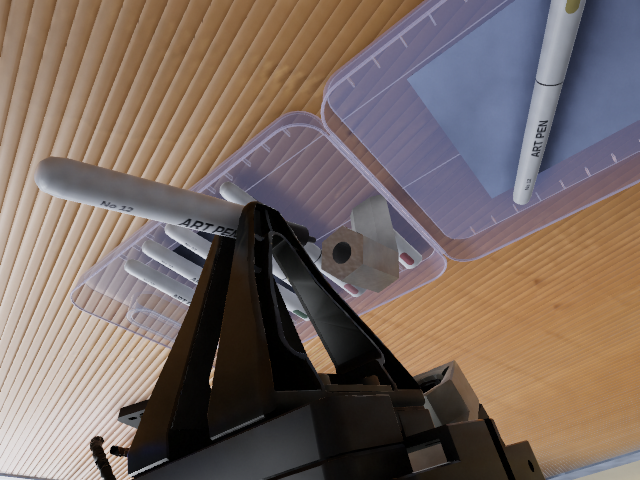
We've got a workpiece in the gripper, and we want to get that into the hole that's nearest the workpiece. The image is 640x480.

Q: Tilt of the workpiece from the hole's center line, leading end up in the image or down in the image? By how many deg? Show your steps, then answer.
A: Leading end at (314, 240)
50 mm back along its center line: (218, 217)
If it were straight, that would be at (222, 203)
The difference has a component of 15.2 px down in the image
At about 3.11 px/mm, that's 15.2 / 3.11 = 4.9 mm
Its tail end leans asin(4.9 / 50) = 6° that way, so its leading end points up in the image
Answer: Up, 6°

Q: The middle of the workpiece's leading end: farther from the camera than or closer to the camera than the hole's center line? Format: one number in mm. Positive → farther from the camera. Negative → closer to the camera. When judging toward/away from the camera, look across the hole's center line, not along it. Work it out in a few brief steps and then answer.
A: Leading end at (314, 240), hole at (341, 252)
Gap along the axis ≈ 26.2 mm
Pushed straight in, it lands at (349, 254)
Its miss has a component of 7.4 px closer to the camera
Scale that way ≈ 1.77 px/mm
Offset = 7.4 / 1.77 = 4.2 mm
Answer: -4.2
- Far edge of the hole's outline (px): (333, 249)
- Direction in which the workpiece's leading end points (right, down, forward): [0.61, 0.15, 0.78]
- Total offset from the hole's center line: 4.2 mm
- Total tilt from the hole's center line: 6°
